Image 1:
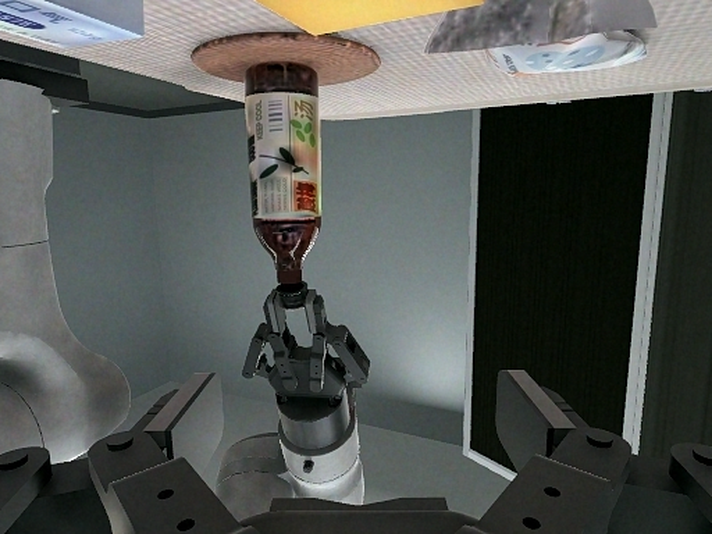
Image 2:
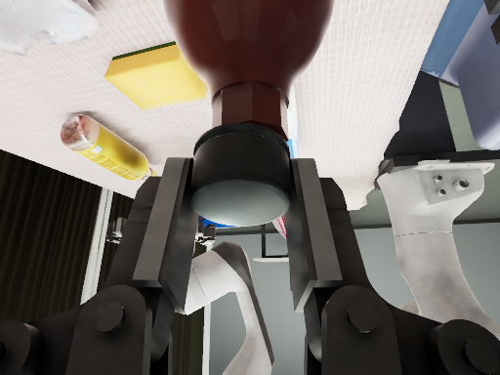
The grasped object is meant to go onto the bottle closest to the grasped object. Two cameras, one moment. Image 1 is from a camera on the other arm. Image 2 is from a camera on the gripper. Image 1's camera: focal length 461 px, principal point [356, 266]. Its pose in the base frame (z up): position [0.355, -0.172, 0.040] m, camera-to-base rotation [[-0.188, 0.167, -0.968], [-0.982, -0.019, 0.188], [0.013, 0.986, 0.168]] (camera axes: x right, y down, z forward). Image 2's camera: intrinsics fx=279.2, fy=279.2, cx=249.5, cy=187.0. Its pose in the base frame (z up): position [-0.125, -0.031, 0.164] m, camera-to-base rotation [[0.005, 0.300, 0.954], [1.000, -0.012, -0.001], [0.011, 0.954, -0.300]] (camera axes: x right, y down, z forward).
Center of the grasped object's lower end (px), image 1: [291, 286]
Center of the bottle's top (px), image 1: [289, 281]
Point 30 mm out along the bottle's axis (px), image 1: [290, 312]
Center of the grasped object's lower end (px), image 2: [242, 156]
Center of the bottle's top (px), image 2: [250, 140]
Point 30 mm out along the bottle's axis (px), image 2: [251, 237]
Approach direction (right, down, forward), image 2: [-0.01, -0.95, 0.30]
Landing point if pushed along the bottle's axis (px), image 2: [241, 142]
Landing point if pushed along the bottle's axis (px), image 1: [291, 282]
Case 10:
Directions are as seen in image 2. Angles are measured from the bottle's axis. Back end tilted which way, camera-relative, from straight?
Toward the camera.
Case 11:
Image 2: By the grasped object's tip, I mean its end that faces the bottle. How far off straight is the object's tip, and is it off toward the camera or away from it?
13°, away from the camera
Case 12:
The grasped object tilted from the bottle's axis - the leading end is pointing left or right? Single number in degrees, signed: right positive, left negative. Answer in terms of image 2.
1
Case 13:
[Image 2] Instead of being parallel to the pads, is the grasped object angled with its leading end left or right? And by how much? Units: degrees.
1° right
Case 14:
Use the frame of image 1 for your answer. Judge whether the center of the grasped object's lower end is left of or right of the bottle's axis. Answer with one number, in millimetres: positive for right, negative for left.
2
